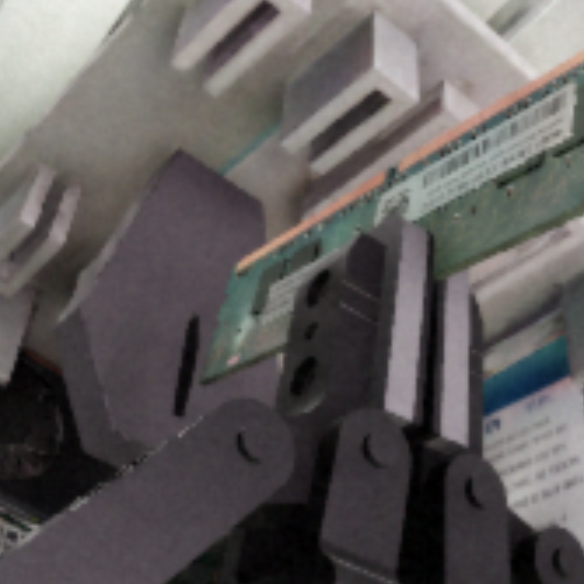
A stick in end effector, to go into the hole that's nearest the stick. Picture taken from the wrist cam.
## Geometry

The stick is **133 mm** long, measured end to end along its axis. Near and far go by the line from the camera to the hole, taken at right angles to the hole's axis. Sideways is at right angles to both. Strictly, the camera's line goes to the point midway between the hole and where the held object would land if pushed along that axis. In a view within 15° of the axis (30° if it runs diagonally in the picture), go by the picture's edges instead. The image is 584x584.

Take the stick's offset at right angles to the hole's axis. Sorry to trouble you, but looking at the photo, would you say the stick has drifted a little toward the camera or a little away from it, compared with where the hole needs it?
toward
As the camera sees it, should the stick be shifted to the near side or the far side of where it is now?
the far side
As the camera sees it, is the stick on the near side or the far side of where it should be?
the near side
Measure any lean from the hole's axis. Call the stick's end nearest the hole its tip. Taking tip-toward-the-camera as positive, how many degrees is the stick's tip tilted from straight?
-15.0 degrees
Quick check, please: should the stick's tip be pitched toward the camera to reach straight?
Yes
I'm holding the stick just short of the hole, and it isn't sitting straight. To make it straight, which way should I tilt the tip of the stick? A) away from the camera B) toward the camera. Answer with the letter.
B
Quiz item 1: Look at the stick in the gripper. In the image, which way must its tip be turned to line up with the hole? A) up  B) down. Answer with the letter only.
B
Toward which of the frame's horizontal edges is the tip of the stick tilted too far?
Toward the top edge
